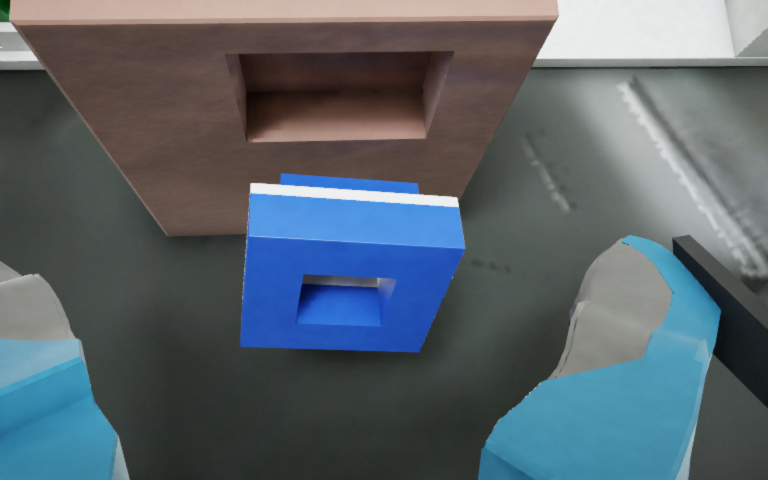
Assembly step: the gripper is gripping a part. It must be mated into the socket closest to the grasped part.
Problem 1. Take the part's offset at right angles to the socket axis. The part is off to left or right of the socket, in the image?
Left

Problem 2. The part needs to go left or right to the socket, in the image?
Right

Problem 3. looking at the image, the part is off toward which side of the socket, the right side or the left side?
the left side

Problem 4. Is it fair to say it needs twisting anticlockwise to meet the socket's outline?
Yes

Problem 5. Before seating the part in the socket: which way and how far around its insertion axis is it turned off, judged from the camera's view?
clockwise 7°

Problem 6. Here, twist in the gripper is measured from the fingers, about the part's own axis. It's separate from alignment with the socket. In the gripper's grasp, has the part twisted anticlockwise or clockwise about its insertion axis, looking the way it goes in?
Clockwise

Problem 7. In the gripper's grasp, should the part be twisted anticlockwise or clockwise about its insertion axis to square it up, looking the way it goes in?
Anticlockwise

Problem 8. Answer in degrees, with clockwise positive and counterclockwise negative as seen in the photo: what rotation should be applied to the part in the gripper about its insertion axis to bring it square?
-9°

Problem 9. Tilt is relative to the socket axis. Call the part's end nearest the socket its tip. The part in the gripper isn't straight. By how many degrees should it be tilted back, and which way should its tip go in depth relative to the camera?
22°, tip toward the camera

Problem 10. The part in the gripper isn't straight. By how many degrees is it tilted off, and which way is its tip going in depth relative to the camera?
22°, tip away from the camera

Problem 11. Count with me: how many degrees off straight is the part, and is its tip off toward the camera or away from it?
22 degrees, away from the camera.

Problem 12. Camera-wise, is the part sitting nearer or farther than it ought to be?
farther
